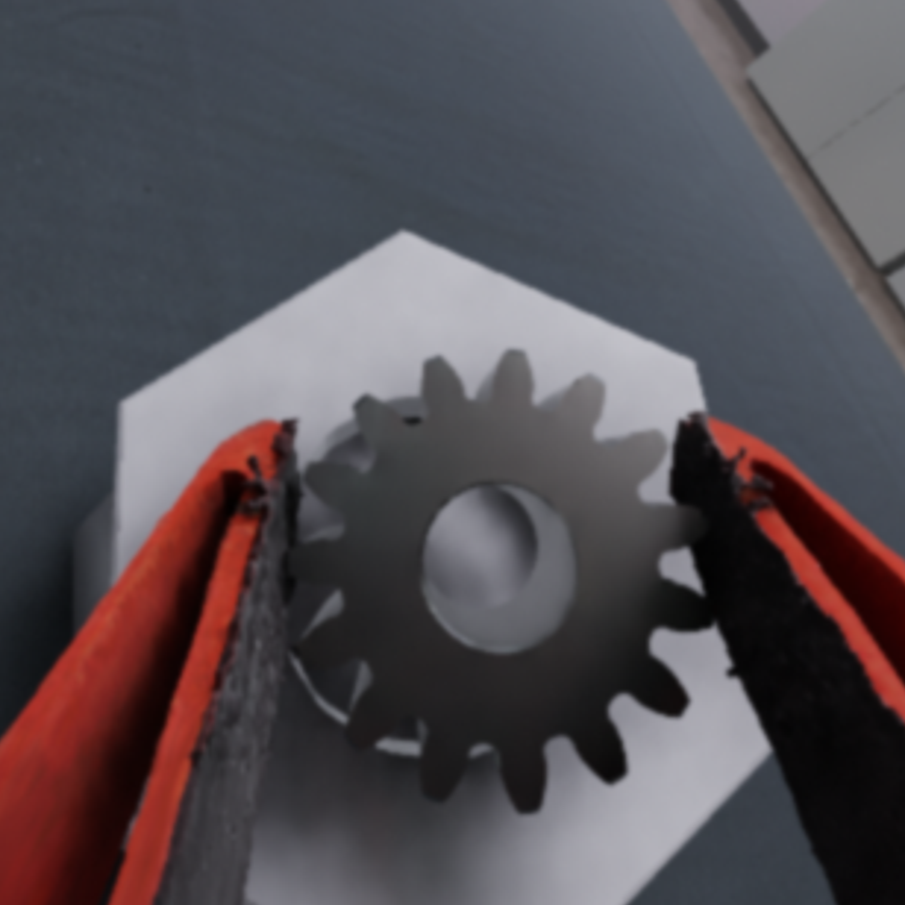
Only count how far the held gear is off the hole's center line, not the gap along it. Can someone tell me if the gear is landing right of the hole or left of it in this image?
It's landing right of it.
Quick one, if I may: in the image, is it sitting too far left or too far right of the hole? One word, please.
right
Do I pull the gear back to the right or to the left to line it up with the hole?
left
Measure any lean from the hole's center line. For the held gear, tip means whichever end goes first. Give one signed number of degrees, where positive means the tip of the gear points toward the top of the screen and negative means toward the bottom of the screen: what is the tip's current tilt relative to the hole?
9
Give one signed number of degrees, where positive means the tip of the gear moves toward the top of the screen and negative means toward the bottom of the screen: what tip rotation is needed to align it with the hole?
-9
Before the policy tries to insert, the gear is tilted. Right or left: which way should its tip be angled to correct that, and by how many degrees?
Left, 6 degrees
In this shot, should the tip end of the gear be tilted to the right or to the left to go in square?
It should be tilted to the left.
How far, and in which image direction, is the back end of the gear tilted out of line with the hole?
6° to the left
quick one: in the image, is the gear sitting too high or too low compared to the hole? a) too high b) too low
a
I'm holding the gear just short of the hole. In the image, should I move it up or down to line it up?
down
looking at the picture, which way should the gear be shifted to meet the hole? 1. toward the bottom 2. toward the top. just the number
1
